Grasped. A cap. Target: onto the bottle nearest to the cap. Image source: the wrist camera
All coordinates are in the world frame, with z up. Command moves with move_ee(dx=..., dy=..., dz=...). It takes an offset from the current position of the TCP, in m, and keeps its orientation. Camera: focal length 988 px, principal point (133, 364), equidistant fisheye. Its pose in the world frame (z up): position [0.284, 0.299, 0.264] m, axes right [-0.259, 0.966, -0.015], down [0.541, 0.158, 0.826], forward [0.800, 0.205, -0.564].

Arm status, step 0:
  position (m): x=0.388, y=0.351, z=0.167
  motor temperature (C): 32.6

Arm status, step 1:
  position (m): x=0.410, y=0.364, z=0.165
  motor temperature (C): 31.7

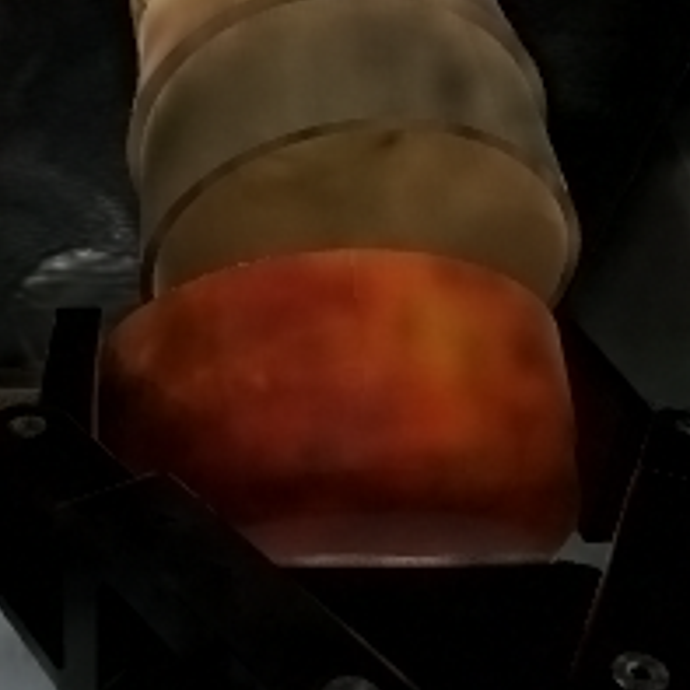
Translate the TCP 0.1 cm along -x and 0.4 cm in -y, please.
move_ee(dx=-0.001, dy=-0.004, dz=0.000)
